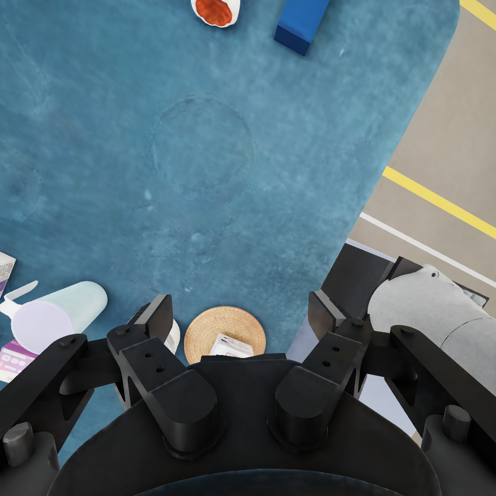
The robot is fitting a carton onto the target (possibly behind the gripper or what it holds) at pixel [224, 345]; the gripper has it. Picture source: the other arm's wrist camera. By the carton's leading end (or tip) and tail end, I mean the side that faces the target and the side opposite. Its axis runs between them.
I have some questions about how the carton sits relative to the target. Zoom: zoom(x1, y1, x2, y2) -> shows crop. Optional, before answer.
zoom(140, 280, 290, 430)
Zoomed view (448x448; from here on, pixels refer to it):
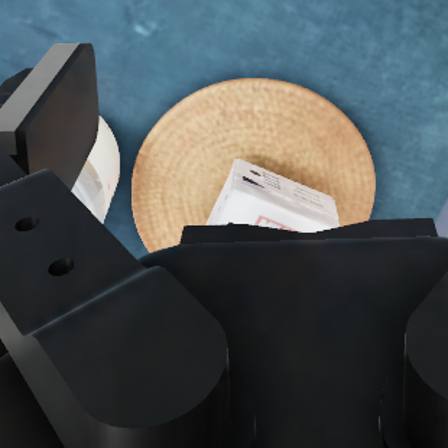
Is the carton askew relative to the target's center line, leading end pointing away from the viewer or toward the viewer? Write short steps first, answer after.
If it were straight, the carton would be seen about 39° from end-on
It's seen about 31° from end-on
Its tail end leans 39 - 31 = 8° toward the viewer, so its leading end points away from the viewer
=> Away
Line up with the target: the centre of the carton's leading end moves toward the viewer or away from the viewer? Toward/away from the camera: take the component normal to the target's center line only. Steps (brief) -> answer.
Leading end at [247, 255], target at [253, 196]
Gap along the axis ≈ 24.7 mm
Pushed straight on, it lands at [250, 228]
Its miss has a component of 31.8 px away from the viewer
Scale that way ≈ 1.4 px/mm
Offset = 31.8 / 1.4 = 22.7 mm
=> Toward
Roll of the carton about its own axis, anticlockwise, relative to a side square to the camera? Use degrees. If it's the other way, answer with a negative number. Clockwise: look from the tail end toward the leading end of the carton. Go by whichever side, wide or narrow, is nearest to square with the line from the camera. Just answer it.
-22
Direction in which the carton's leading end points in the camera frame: [-0.07, -0.08, 0.99]
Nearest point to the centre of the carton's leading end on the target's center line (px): [251, 222]
